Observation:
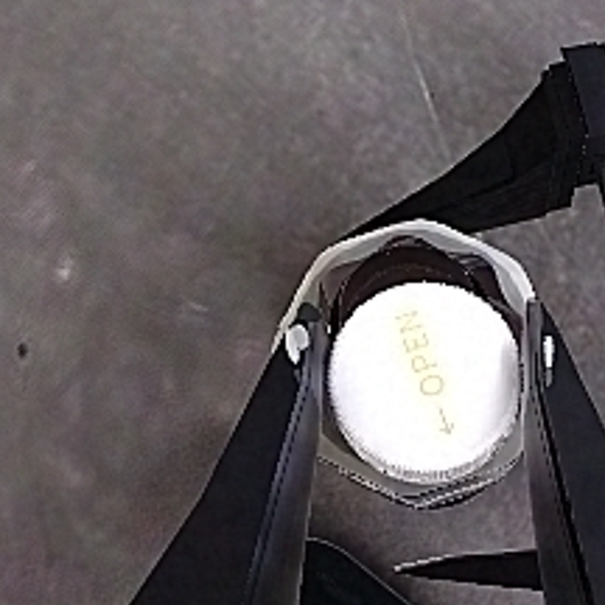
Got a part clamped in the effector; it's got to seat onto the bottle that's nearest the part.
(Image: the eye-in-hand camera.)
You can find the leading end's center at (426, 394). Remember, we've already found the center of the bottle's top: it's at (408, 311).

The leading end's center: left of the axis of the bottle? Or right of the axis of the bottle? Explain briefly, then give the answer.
Leading end at (426, 394), bottle at (408, 311)
Gap along the axis ≈ 2.9 mm
Pushed straight on, it lands at (426, 396)
Its miss has a component of 19.7 px right
Scale that way ≈ 5.88 px/mm
Offset = 19.7 / 5.88 = 3.4 mm
So: right
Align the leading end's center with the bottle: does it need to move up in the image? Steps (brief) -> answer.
Leading end at (426, 394), bottle at (408, 311)
Gap along the axis ≈ 2.9 mm
Pushed straight on, it lands at (426, 396)
Its miss has a component of 85.1 px down in the image
Scale that way ≈ 5.77 px/mm
Offset = 85.1 / 5.77 = 14.7 mm
So: yes
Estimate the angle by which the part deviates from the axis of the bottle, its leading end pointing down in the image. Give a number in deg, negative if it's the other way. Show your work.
Leading end at (426, 394)
10 mm back along its center line: (425, 381)
If it were straight, that would be at (425, 386)
The difference has a component of 4.8 px up in the image
At about 6.36 px/mm, that's 4.8 / 6.36 = 0.8 mm
Its top leans asin(0.8 / 10) = 5° that way, so its leading end points down in the image
So: 5
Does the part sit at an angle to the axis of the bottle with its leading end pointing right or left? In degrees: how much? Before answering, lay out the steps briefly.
Leading end at (426, 394)
10 mm back along its center line: (425, 381)
If it were straight, that would be at (425, 386)
The difference has a component of 0.2 px right
At about 6.46 px/mm, that's 0.2 / 6.46 = 0.0 mm
Its top leans asin(0.0 / 10) = 0° that way
So: 0°
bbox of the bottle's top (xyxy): [337, 243, 478, 381]
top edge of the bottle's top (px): (409, 242)
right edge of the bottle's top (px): (480, 312)
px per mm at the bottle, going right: 5.8
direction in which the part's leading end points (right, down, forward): [-0.04, 0.39, 0.92]
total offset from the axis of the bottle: 15.1 mm
